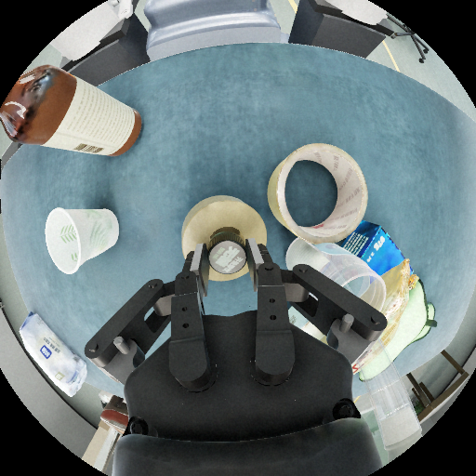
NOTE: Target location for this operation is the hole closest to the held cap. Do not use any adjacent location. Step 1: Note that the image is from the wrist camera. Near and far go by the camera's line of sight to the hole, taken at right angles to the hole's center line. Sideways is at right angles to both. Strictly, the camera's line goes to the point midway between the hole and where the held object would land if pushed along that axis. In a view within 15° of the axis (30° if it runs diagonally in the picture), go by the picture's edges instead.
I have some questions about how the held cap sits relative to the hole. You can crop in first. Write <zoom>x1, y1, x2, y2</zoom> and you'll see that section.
<zoom>180, 210, 280, 310</zoom>
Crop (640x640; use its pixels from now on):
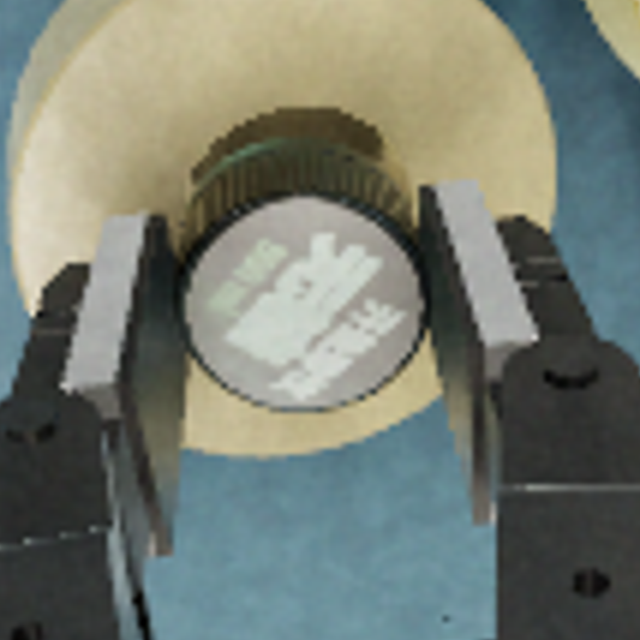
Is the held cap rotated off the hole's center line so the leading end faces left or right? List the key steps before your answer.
Leading end at (297, 247)
10 mm back along its center line: (299, 285)
If it were straight, that would be at (317, 281)
The difference has a component of 17.1 px left
At about 8.3 px/mm, that's 17.1 / 8.3 = 2.1 mm
Its back end leans asin(2.1 / 10) = 12° that way, so its leading end points right
=> right
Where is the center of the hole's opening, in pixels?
(297, 220)
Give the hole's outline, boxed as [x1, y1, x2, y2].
[178, 106, 411, 327]
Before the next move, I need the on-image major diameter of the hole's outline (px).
240 px
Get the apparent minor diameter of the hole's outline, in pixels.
214 px
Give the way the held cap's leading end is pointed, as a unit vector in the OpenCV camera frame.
[-0.08, -0.41, 0.91]
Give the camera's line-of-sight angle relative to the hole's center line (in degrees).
27 degrees
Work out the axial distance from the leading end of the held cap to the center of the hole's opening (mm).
8.8 mm
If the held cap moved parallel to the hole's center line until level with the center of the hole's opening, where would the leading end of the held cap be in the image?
(282, 220)
